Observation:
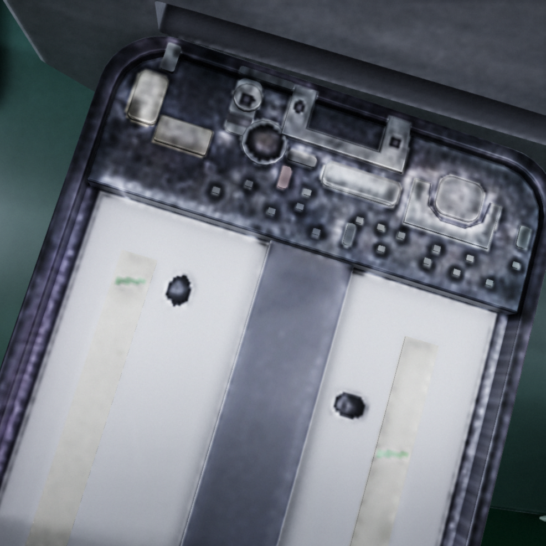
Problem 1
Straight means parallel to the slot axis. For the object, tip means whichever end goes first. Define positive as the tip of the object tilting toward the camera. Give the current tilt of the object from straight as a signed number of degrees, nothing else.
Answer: -4

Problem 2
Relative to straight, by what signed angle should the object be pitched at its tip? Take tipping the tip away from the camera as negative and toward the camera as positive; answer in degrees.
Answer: +4°

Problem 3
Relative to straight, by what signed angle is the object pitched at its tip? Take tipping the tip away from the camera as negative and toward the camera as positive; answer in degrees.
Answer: -4°

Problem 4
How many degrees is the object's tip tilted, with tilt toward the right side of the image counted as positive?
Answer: 2°

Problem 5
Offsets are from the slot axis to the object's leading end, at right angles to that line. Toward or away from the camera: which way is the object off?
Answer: Away from the camera

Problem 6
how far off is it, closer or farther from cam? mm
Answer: farther, 1.4 mm

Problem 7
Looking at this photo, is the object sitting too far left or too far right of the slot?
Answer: It's sitting too far left.

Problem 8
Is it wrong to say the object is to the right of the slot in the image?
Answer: Yes
